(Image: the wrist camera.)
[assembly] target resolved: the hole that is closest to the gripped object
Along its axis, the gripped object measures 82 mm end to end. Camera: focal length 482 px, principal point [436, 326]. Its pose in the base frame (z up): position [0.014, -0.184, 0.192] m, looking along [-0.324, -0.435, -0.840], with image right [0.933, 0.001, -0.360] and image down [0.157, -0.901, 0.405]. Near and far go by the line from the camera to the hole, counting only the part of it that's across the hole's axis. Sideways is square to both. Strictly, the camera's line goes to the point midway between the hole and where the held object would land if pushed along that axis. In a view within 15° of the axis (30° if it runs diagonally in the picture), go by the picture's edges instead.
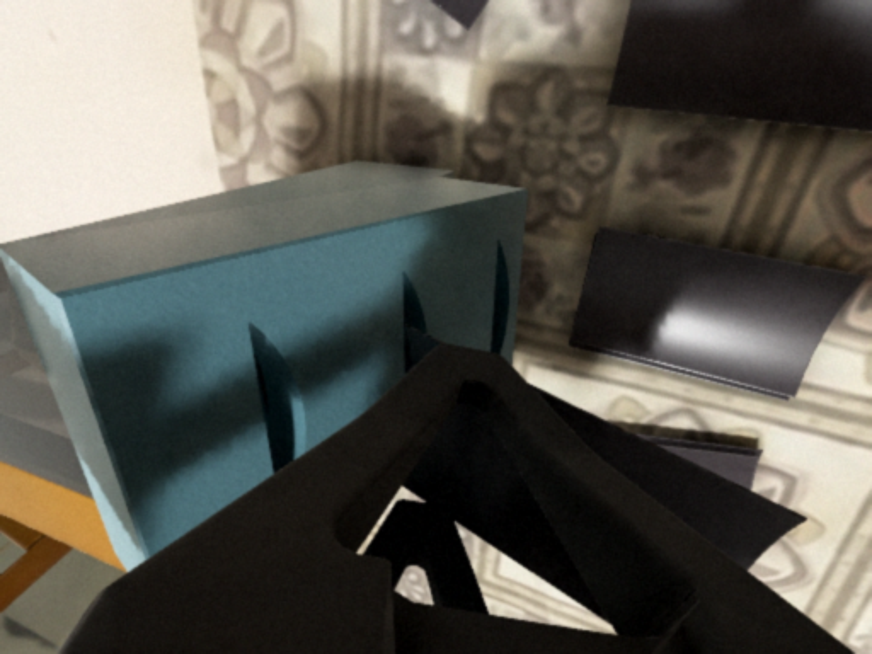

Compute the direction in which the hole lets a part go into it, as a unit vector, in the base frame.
[-0.94, 0.00, -0.34]

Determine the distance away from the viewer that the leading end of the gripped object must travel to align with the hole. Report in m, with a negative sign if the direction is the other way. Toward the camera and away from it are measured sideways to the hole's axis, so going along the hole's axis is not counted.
+0.004

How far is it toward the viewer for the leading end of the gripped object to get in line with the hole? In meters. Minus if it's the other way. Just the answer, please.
-0.004

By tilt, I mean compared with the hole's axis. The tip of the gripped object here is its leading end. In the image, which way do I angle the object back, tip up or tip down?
Tip down

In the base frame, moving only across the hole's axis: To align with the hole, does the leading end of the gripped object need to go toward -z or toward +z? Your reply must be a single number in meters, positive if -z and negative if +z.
+0.011

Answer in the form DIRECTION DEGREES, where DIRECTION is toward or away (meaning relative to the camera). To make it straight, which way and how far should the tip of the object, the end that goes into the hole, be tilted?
away 11.6

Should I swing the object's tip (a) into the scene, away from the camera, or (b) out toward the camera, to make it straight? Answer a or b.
a

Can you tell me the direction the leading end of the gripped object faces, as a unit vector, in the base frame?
[-0.96, 0.16, -0.22]

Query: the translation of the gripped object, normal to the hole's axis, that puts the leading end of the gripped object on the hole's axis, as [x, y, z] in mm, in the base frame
[3.9, 6.5, -10.7]

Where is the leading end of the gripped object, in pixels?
[402, 401]

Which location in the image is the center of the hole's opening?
[416, 357]

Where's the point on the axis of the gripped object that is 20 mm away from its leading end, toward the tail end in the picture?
[467, 438]

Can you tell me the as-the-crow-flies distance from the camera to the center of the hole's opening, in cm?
13.6 cm

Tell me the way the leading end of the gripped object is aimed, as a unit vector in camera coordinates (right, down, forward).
[-0.82, -0.39, 0.42]

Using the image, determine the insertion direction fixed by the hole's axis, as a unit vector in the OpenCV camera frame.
[-0.75, -0.29, 0.59]

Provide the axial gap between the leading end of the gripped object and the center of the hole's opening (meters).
0.006

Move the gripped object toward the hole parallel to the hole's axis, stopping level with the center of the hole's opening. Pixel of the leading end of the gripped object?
[388, 393]

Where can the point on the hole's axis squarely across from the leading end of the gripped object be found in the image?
[431, 364]
